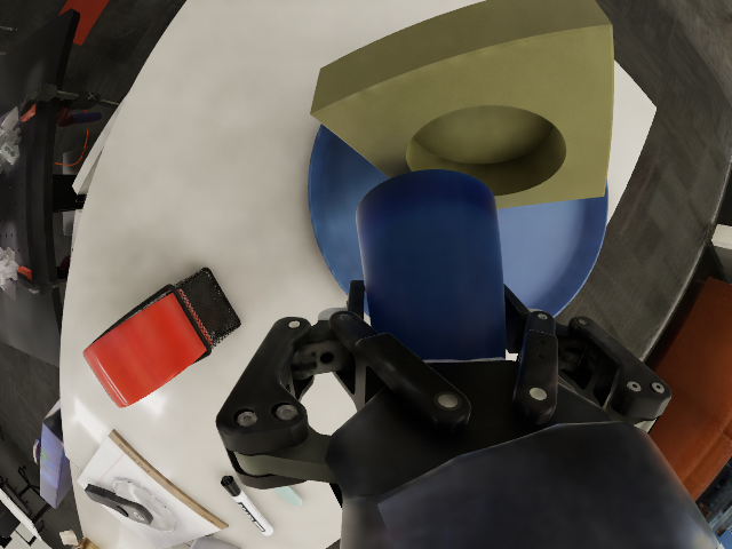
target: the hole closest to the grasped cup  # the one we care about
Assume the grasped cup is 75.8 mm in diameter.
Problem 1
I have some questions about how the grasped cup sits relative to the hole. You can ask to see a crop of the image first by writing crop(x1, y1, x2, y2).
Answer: crop(290, 30, 660, 400)
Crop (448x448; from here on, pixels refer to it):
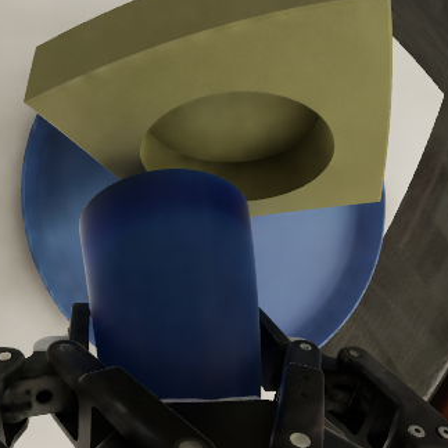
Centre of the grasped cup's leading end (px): [165, 225]
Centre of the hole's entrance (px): [238, 157]
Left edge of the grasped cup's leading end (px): [81, 237]
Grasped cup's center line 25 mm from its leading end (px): [171, 275]
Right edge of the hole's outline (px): [331, 160]
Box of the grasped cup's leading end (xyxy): [78, 167, 248, 265]
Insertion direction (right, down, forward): [0.07, -0.97, 0.22]
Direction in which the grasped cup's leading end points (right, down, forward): [-0.02, -0.92, 0.40]
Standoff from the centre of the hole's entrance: 15.9 mm
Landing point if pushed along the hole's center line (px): [165, 193]
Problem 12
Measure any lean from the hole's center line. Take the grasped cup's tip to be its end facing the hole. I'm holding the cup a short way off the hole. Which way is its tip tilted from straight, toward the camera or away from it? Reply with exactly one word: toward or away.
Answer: away
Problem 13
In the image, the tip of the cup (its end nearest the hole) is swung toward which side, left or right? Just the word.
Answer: left
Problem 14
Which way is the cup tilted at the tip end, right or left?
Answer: Left
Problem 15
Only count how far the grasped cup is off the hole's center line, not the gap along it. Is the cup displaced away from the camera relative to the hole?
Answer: Yes
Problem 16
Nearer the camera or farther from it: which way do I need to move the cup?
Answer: Nearer the camera.
